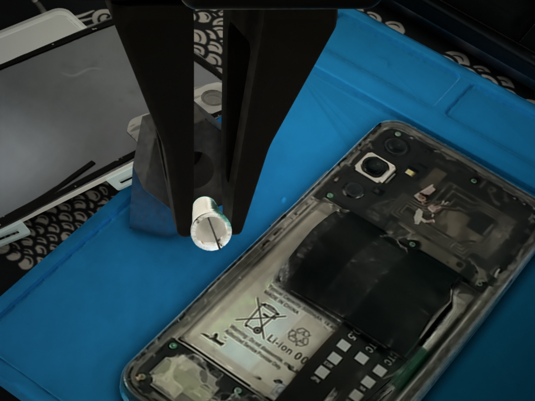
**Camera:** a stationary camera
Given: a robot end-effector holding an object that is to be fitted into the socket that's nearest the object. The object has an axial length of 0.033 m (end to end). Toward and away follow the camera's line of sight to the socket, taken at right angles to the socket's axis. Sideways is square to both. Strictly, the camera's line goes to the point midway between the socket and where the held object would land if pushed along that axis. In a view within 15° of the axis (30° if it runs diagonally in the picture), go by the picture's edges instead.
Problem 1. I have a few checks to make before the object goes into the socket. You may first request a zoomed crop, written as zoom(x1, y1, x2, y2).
zoom(130, 140, 280, 290)
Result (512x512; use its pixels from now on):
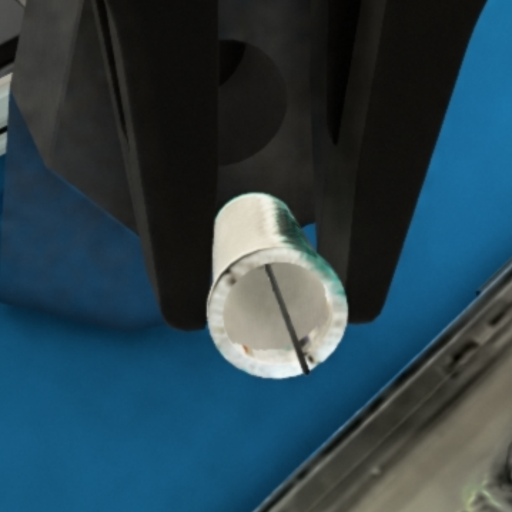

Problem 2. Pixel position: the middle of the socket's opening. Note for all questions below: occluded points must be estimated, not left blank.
(220, 103)

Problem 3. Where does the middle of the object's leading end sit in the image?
(253, 230)

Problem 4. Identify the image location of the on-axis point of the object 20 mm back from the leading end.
(277, 308)

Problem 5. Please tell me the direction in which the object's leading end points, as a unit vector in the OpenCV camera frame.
[-0.15, -0.32, 0.93]

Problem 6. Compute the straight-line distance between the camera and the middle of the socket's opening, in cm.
38.5 cm

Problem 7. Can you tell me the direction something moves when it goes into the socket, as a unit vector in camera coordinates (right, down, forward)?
[-0.24, -0.33, 0.91]

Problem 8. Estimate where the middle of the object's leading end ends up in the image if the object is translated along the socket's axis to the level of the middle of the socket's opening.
(216, 165)

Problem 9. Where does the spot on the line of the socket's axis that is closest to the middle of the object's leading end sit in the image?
(258, 165)

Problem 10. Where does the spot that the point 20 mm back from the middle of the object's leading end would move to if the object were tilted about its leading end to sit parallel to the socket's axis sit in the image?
(299, 310)

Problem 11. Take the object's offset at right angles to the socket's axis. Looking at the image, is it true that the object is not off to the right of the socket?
Yes

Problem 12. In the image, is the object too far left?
Yes

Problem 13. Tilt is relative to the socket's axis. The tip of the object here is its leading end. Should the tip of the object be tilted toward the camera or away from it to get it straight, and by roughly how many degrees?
Toward the camera, 3°

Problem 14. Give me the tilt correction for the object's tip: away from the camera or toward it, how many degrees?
Toward the camera, 3°

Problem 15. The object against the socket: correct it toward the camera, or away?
toward the camera

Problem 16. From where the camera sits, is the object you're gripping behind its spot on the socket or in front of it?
Behind

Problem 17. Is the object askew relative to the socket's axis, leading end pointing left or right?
right

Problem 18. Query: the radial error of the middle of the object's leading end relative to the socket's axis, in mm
6.1
